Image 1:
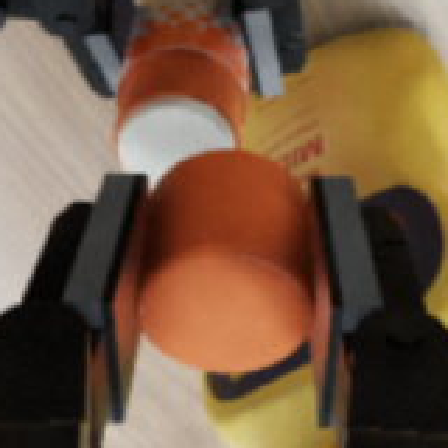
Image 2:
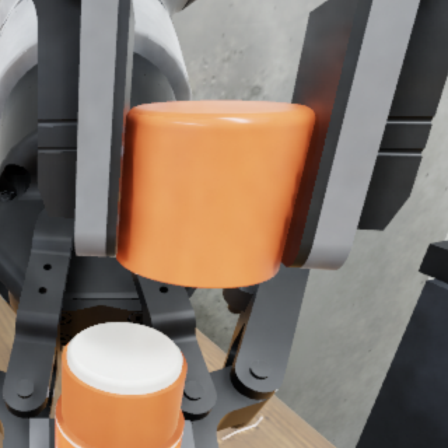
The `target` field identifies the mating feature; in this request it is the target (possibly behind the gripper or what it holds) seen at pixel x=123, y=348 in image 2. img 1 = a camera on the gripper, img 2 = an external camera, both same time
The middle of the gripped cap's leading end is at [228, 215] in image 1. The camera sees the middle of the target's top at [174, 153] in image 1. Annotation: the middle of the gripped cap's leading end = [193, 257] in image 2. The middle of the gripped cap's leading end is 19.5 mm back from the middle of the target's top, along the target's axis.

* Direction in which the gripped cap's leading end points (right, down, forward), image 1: [0.04, -0.50, 0.87]
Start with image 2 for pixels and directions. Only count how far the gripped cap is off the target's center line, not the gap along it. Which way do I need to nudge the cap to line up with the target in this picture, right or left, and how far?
Left, 10.8 mm
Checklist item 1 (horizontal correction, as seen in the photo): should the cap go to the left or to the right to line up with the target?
Left
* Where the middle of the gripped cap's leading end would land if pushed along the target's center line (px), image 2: [179, 348]
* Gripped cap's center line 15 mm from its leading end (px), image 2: [206, 170]
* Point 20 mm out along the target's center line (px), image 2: [130, 255]
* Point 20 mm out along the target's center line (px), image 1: [164, 223]
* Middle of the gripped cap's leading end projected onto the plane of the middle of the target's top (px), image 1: [231, 147]
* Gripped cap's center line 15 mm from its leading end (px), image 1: [226, 274]
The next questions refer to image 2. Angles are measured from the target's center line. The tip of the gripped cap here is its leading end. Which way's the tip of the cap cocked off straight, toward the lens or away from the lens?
Toward
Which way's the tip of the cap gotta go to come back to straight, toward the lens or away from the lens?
Away
